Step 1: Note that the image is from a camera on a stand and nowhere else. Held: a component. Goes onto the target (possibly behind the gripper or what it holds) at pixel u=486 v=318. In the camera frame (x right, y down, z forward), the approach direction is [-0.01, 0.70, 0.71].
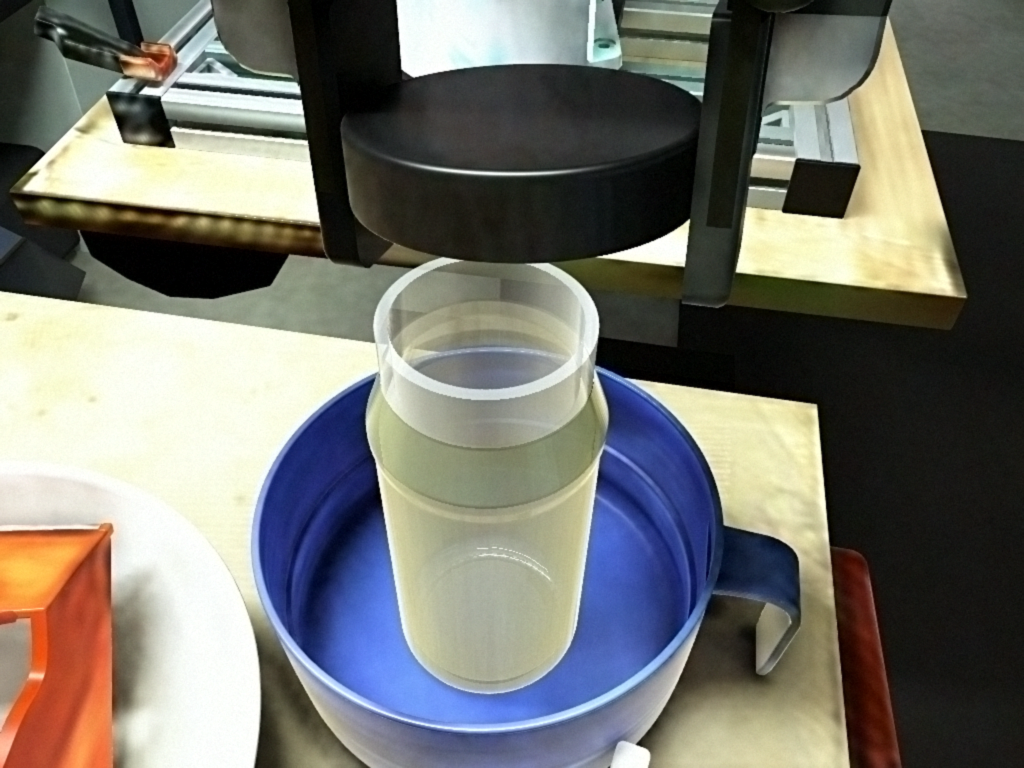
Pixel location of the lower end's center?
(525, 187)

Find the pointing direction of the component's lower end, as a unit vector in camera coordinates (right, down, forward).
[0.02, 0.83, 0.56]

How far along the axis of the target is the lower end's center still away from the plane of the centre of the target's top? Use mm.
33.2 mm

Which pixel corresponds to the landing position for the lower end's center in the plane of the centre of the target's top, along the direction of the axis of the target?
(520, 356)

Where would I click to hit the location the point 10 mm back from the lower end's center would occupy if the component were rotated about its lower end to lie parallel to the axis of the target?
(527, 123)

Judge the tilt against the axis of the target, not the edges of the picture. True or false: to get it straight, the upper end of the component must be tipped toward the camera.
True

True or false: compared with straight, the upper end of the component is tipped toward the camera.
False

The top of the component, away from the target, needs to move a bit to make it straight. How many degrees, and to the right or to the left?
2° to the right

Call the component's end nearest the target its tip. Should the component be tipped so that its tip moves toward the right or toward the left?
Its tip should move toward the left.

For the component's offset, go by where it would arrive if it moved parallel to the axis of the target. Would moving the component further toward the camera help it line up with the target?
No

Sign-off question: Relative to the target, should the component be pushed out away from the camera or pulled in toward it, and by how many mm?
Out away from the camera, 9.6 mm

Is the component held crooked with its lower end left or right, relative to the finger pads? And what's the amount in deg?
0 degrees

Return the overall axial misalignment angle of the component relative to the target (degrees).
11
